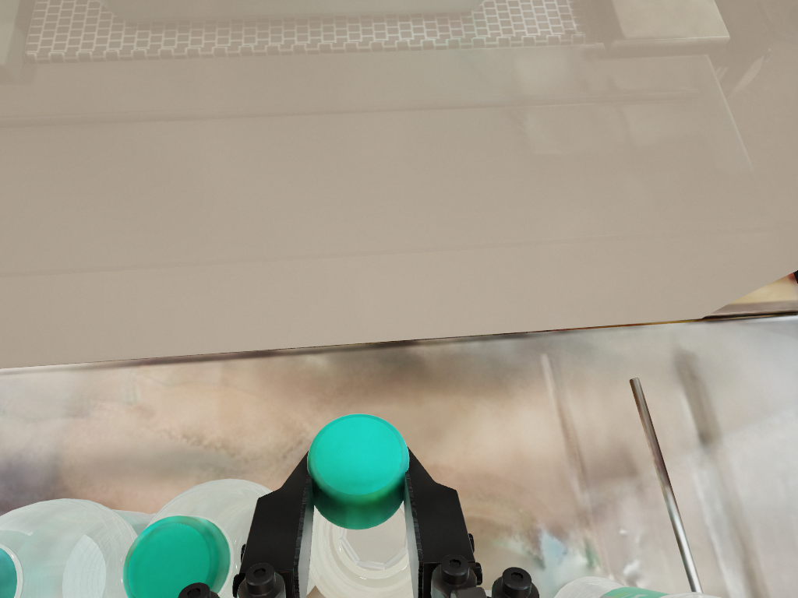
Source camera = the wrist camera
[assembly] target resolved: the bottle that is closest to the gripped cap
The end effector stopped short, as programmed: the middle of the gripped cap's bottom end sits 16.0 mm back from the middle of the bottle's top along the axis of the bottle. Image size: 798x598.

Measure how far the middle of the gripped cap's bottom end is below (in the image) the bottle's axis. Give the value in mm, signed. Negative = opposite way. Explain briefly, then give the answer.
Bottom at (358,482), bottle at (376,529)
Gap along the axis ≈ 16.0 mm
Pushed straight on, it lands at (359,486)
Its miss has a component of 42.4 px toward the top of the picture
Scale that way ≈ 3.12 px/mm
Offset = 42.4 / 3.12 = 13.6 mm
Answer: -13.6
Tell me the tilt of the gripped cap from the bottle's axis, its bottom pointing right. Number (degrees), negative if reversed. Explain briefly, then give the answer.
Bottom at (358,482)
10 mm back along its center line: (358,466)
If it were straight, that would be at (357,479)
The difference has a component of 0.5 px right
At about 3.28 px/mm, that's 0.5 / 3.28 = 0.2 mm
Its upper end leans asin(0.2 / 10) = 1° that way, so its bottom points left
Answer: -1
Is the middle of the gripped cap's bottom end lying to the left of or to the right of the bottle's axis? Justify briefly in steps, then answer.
Bottom at (358,482), bottle at (376,529)
Gap along the axis ≈ 16.0 mm
Pushed straight on, it lands at (359,486)
Its miss has a component of 17.6 px left
Scale that way ≈ 2.94 px/mm
Offset = 17.6 / 2.94 = 6.0 mm
Answer: Left
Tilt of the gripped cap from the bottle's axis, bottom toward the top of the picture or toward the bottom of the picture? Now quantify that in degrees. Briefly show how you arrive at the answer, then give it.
Bottom at (358,482)
10 mm back along its center line: (358,466)
If it were straight, that would be at (357,479)
The difference has a component of 12.7 px toward the top of the picture
At about 3.41 px/mm, that's 12.7 / 3.41 = 3.7 mm
Its upper end leans asin(3.7 / 10) = 22° that way, so its bottom points toward the bottom of the picture
Answer: Down, 22°
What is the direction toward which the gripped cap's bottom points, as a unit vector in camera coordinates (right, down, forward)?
[-0.05, 0.71, 0.71]
